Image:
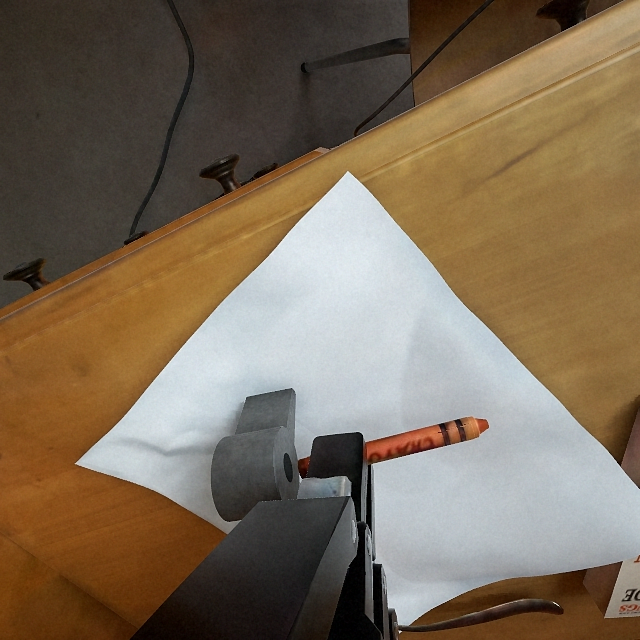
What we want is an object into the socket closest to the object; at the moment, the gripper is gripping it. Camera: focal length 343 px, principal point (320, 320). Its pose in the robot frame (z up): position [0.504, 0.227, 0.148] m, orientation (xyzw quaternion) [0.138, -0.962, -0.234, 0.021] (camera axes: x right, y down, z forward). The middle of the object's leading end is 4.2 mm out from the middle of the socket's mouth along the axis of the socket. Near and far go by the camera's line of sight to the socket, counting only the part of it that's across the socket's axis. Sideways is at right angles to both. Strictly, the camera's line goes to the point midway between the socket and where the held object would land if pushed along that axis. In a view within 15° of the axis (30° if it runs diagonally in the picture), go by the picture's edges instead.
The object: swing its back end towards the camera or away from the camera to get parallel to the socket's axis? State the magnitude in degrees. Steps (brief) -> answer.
If it were straight, the object would be seen about 75° from end-on
It's seen about 76° from end-on
Its back end leans 76 - 75 = 1° away from the camera, so its leading end points towards the camera
So: 1° towards
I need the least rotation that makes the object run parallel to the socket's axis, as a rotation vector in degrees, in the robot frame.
[-2, 4, -2]
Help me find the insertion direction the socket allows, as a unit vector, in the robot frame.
[0.86, 0.51, 0.00]
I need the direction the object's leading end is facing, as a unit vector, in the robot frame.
[0.84, 0.53, 0.07]
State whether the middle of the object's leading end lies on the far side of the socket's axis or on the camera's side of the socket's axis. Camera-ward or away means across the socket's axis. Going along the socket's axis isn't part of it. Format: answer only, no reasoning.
Far side
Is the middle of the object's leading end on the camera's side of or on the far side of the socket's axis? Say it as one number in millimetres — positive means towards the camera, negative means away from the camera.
-3.7
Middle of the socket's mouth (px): (288, 467)
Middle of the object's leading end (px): (300, 469)
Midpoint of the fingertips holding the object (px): (344, 453)
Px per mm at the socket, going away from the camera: 0.7
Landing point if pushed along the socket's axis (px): (291, 471)
